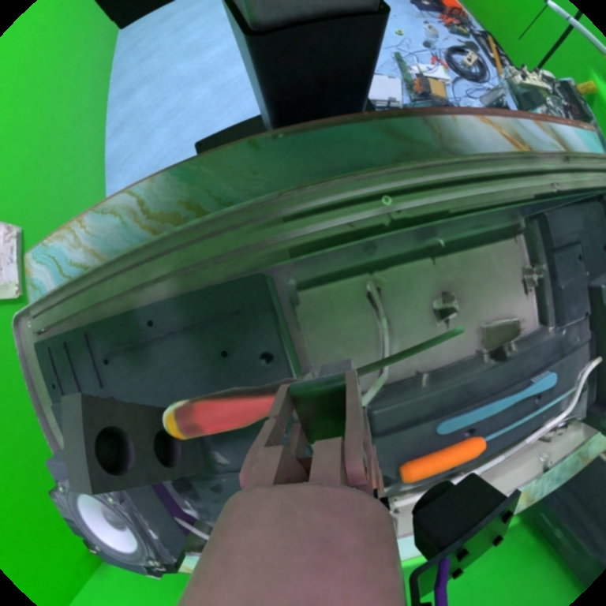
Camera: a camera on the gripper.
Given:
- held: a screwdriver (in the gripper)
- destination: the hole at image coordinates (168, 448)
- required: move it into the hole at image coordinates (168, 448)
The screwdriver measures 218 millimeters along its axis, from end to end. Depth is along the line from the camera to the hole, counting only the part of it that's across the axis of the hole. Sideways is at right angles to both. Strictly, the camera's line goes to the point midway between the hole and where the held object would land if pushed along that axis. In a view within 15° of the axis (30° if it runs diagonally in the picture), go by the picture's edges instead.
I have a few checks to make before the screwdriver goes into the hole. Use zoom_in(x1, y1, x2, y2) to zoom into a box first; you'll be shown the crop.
zoom_in(60, 300, 280, 520)
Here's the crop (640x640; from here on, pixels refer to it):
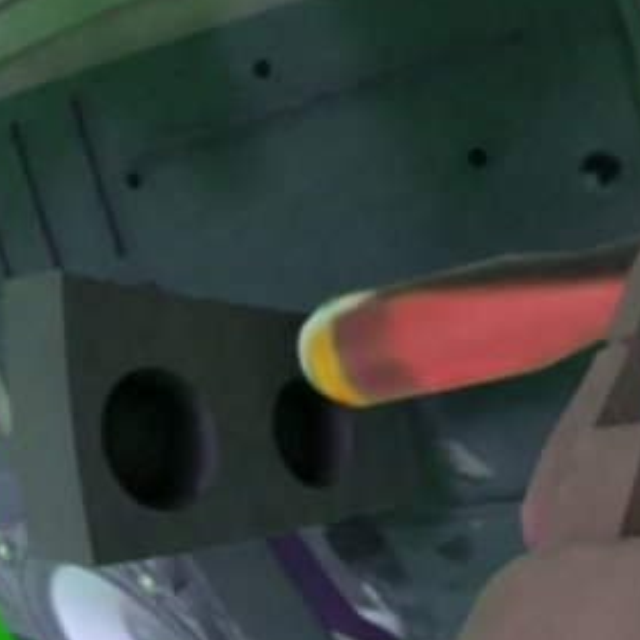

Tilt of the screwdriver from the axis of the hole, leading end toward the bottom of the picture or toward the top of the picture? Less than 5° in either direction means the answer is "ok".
ok
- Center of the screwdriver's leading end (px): (325, 356)
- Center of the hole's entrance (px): (314, 431)
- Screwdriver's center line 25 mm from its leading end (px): (407, 341)
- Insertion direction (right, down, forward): [-0.95, 0.29, 0.06]
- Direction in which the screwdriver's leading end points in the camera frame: [-0.95, 0.30, 0.05]
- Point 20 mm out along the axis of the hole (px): (377, 424)
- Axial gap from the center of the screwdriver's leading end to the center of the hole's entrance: 9.4 mm
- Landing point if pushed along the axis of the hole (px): (296, 360)
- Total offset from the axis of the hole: 18.8 mm
